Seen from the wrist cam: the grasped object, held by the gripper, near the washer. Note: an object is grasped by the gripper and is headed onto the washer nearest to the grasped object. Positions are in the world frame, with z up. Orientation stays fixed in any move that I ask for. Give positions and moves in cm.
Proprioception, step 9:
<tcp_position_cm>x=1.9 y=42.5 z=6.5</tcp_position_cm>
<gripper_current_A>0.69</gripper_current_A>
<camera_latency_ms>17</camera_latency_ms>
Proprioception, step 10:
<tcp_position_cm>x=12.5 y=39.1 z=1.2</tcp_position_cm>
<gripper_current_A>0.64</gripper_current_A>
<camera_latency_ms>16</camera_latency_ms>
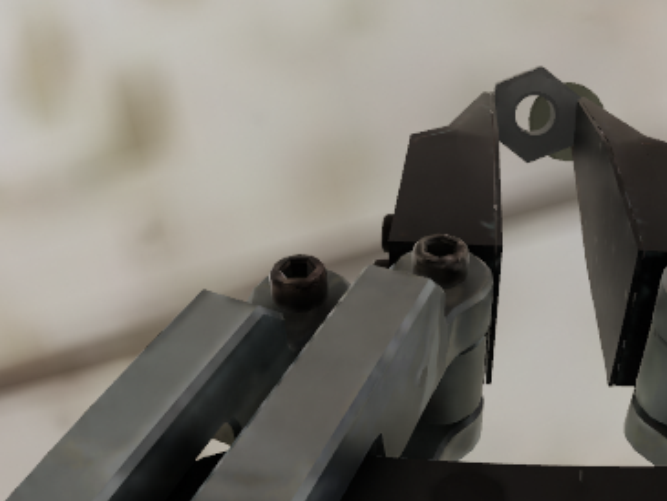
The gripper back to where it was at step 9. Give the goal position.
x=1.9 y=42.5 z=6.5
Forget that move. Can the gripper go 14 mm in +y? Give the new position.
x=12.5 y=40.5 z=1.2
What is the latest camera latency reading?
16 ms
